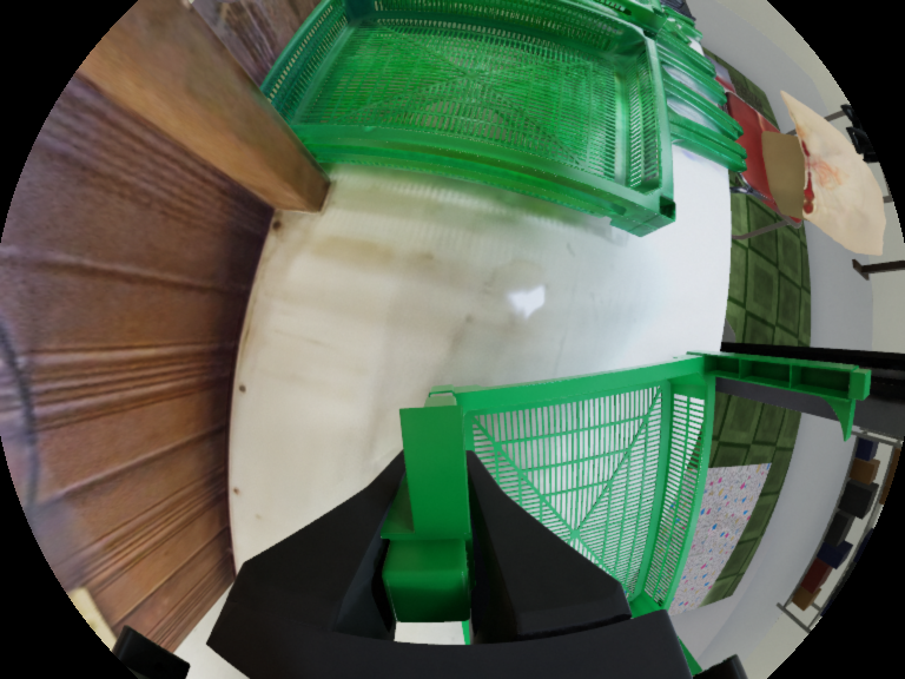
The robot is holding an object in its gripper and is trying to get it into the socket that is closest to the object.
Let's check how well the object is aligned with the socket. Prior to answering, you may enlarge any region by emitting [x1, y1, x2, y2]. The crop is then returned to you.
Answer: [380, 340, 500, 460]
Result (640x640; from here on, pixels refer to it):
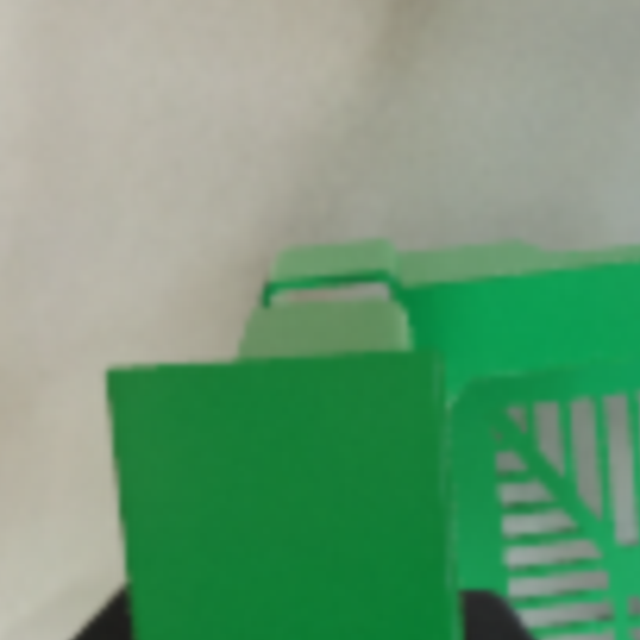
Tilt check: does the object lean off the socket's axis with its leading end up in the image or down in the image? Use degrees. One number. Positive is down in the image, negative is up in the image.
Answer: 1
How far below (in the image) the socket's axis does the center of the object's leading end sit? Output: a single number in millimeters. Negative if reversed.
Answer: 0
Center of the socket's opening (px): [335, 345]
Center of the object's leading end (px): [336, 358]
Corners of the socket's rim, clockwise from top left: [269, 292], [389, 280], [402, 396], [283, 408]
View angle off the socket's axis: 13 degrees
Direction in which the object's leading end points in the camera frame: [-0.01, -0.01, 1.00]
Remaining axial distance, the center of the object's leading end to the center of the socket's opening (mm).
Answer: Hard to tell when looking along the axis: probably 0 to 12 mm. A side view would settle it.
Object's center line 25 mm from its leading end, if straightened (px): [330, 409]
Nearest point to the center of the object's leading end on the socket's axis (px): [334, 357]
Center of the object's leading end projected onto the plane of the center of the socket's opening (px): [337, 346]
